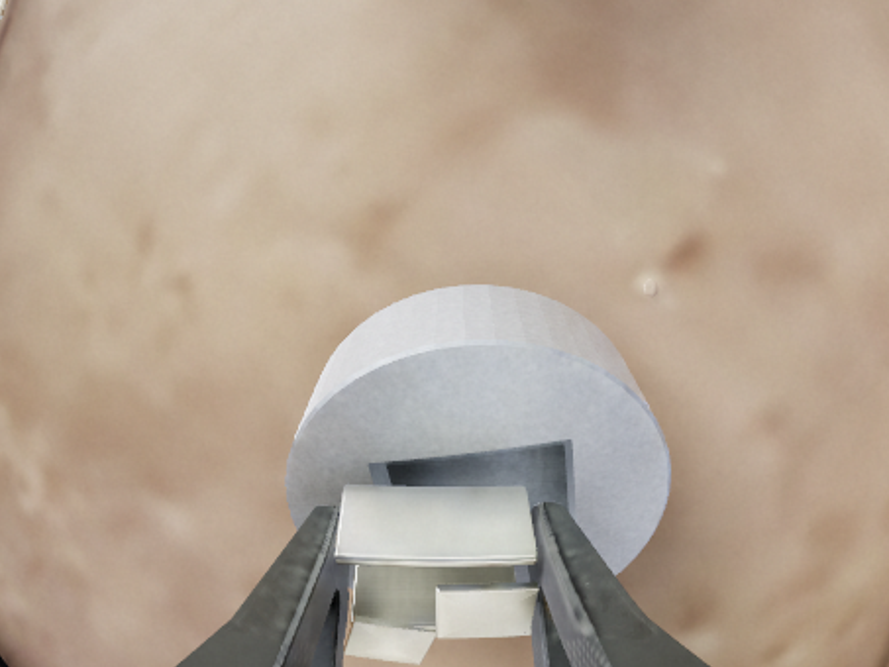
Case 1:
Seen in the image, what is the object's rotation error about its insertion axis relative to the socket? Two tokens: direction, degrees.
clockwise 10
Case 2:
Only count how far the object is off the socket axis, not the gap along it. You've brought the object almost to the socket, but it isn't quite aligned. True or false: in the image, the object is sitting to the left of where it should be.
True
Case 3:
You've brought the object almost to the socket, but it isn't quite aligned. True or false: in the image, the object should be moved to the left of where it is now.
False
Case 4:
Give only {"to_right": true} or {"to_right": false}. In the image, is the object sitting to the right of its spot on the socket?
{"to_right": false}
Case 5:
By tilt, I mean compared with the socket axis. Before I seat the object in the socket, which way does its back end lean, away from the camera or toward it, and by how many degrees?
Away from the camera, by 8 degrees.
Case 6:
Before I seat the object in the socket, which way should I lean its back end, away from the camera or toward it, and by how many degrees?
Toward the camera, by 8 degrees.
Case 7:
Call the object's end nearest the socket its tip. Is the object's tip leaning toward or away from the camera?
It's leaning toward the camera.
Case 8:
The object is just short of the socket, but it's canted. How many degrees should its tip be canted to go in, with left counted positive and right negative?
-2°
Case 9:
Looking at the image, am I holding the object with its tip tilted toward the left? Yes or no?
Yes
